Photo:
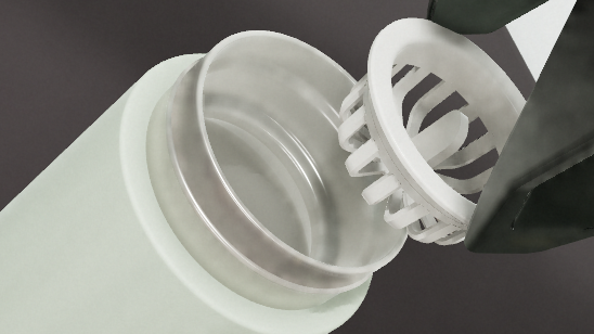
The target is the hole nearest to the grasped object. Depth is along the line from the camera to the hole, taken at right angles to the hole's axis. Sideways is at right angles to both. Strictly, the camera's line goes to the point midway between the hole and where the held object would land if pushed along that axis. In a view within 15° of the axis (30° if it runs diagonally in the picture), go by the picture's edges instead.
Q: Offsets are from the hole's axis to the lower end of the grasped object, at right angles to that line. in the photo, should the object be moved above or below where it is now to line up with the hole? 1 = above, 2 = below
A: 1
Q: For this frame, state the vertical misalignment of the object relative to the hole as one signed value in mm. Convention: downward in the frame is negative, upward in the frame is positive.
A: -12.6 mm
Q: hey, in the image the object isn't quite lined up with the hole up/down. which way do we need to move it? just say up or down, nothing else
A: up
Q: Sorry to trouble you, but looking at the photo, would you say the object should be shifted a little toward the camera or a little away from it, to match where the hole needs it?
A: toward
